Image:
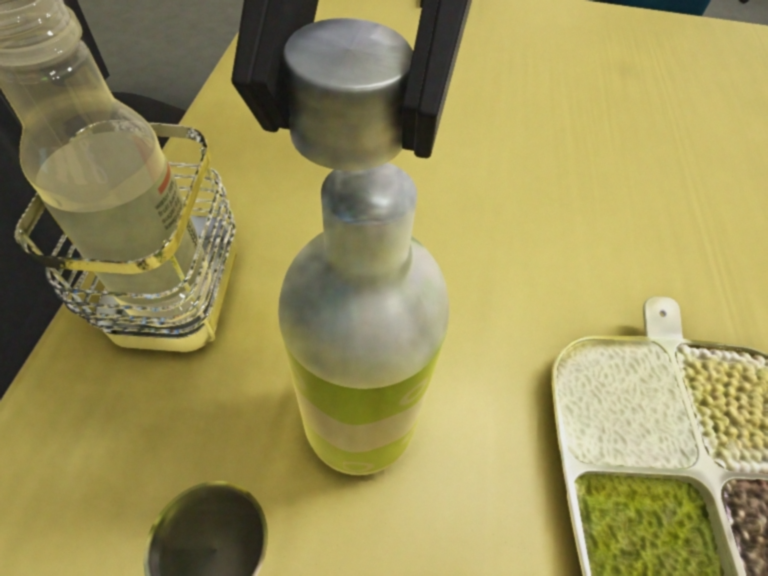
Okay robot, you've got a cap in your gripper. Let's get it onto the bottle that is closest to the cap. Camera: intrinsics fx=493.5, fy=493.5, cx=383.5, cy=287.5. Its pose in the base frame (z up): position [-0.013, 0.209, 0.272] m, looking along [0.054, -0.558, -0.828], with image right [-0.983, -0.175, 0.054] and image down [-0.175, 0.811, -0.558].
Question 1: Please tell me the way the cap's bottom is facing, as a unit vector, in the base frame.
[0.01, 0.03, -1.00]
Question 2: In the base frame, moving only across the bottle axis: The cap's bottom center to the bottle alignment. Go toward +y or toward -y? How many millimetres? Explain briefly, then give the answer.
Move to the right ≈ 5.7 mm, along [-0.98, -0.19, 0.00]
Move away from the viewer ≈ -1.5 mm, along [0.19, -0.98, 0.00]
y: 5.7 × -0.19 + -1.5 × -0.98 = 0.4 mm
Answer: 0.4 mm +y
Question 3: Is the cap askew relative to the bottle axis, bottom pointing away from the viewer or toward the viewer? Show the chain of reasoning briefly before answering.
Bottom at (348,135)
20 mm back along its center line: (349,59)
If it were straight, that would be at (348,61)
The difference has a component of 1.6 px away from the viewer
At about 2.62 px/mm, that's 1.6 / 2.62 = 0.6 mm
Its rear end leans asin(0.6 / 20) = 2° that way, so its bottom points toward the viewer
Answer: Toward
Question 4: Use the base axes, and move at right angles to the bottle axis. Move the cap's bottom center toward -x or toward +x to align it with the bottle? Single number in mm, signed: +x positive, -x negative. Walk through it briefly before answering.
Move to the right ≈ 5.7 mm, along [-0.98, -0.19, 0.00]
Move away from the viewer ≈ -1.5 mm, along [0.19, -0.98, 0.00]
x: 5.7 × -0.98 + -1.5 × 0.19 = -5.9 mm
Answer: -5.9
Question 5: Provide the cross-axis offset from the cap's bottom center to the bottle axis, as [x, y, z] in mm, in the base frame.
[-5.9, 0.4, 0.0]
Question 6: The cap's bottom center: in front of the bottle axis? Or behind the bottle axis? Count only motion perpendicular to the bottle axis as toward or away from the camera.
Behind
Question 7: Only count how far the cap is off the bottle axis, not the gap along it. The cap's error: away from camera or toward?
Away from the camera.
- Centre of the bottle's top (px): (369,192)
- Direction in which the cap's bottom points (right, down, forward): [-0.06, 0.58, 0.81]
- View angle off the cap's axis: 53°
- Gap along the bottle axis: 18.0 mm
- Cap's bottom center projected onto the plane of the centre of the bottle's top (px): (349,187)
